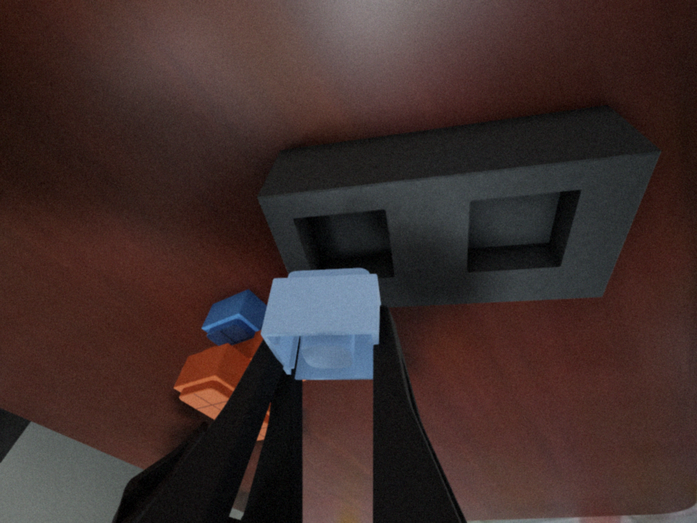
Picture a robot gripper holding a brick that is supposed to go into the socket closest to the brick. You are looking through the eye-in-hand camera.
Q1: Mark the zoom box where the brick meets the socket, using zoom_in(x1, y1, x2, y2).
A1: zoom_in(230, 180, 460, 410)
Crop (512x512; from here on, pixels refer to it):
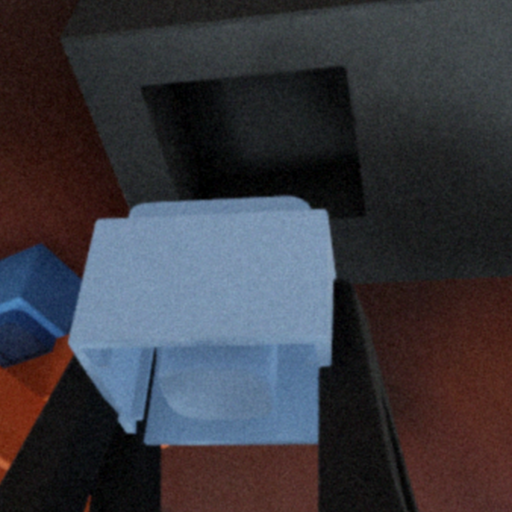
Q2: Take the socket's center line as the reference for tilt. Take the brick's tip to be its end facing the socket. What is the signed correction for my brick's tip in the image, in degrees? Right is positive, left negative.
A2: 3°
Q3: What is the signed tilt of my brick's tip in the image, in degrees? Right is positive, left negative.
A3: -3°
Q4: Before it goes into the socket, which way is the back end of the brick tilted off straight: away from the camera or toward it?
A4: The back end is tilted 7° away from the camera.
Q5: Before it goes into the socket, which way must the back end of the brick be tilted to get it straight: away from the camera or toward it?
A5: The back end must be tilted 7° toward the camera.
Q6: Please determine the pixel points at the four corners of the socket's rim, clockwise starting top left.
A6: (139, 86), (345, 65), (366, 217), (189, 228)
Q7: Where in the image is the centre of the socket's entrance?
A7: (259, 155)
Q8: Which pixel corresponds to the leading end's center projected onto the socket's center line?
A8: (244, 256)
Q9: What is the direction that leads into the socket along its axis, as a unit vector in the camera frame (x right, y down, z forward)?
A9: [0.09, -0.68, 0.73]
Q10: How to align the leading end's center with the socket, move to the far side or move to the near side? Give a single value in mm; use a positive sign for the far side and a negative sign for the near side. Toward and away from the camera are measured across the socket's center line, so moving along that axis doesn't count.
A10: 0.8
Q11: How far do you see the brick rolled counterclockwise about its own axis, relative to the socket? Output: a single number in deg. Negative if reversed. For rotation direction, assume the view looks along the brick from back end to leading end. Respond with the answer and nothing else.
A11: -3
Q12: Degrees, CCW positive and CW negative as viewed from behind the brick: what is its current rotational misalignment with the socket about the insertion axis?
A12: -3°
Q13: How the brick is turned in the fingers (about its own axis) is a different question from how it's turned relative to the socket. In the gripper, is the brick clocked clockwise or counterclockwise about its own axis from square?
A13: Clockwise
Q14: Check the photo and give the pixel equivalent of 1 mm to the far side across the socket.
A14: 4.3
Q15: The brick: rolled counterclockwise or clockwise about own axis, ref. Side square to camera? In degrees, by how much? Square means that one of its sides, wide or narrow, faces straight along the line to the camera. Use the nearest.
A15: Counterclockwise, 13°
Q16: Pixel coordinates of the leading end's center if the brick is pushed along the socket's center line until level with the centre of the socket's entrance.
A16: (248, 149)
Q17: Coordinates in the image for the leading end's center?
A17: (231, 251)
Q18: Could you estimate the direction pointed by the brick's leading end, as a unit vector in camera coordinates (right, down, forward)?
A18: [0.05, -0.77, 0.64]
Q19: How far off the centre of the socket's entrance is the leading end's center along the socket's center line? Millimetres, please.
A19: 23.9 mm
